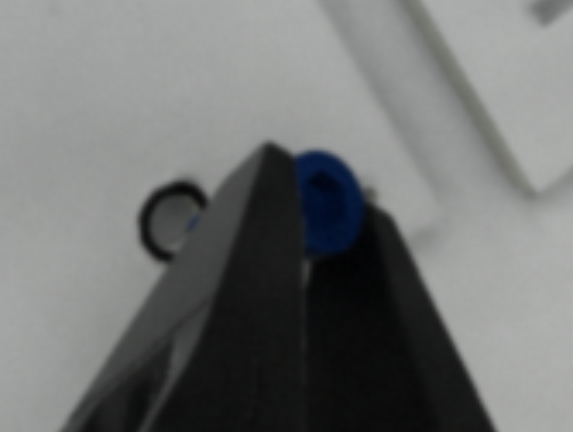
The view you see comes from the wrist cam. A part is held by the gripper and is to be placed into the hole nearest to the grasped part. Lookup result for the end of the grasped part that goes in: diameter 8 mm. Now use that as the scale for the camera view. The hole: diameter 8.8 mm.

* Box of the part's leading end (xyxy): [185, 210, 234, 270]

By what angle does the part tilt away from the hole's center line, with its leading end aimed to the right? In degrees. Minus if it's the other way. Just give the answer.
-18

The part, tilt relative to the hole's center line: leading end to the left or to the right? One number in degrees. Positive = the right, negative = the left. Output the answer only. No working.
-18

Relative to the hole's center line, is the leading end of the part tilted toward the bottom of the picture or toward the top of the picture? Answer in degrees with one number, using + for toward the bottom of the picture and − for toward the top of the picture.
+16
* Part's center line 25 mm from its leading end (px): (312, 204)
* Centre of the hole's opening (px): (176, 223)
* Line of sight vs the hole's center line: 14°
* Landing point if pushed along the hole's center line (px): (176, 221)
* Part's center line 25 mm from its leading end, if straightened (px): (258, 267)
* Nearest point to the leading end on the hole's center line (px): (210, 242)
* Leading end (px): (210, 240)
